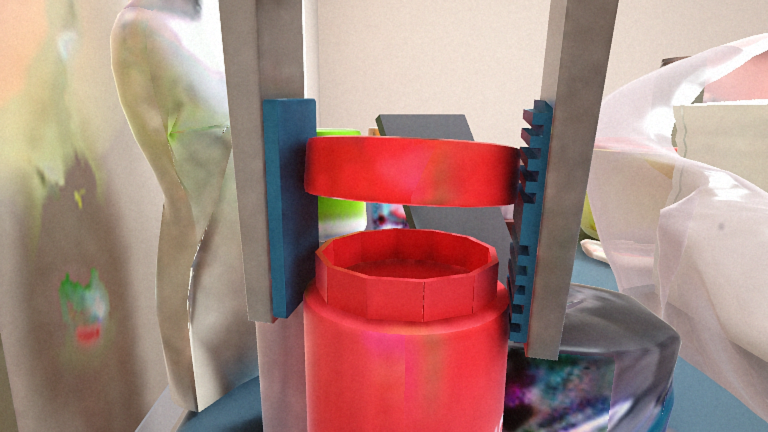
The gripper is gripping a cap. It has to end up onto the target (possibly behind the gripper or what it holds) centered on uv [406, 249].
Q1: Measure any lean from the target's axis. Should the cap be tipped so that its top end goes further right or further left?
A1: left
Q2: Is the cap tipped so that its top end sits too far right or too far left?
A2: right
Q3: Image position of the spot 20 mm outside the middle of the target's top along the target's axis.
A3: [408, 162]
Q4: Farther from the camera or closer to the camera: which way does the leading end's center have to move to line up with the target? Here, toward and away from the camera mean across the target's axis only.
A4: Closer
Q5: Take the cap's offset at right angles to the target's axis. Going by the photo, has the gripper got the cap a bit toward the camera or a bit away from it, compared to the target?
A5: A bit away from the camera, 2 mm.
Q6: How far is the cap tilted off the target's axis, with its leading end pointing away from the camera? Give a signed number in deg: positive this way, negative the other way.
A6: -6
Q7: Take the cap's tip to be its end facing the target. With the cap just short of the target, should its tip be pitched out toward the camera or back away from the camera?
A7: Back away from the camera
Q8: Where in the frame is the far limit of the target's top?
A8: [407, 228]
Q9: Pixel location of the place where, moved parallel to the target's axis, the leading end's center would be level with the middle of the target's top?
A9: [408, 247]
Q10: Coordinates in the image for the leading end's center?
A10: [409, 196]
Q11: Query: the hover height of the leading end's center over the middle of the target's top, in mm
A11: 12 mm
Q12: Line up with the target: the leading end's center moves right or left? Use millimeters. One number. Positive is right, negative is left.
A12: 0
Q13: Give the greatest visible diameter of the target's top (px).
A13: 183 px
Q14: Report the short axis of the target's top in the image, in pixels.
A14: 53 px
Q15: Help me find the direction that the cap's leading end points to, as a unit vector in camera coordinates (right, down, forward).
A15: [-0.05, 0.99, 0.11]
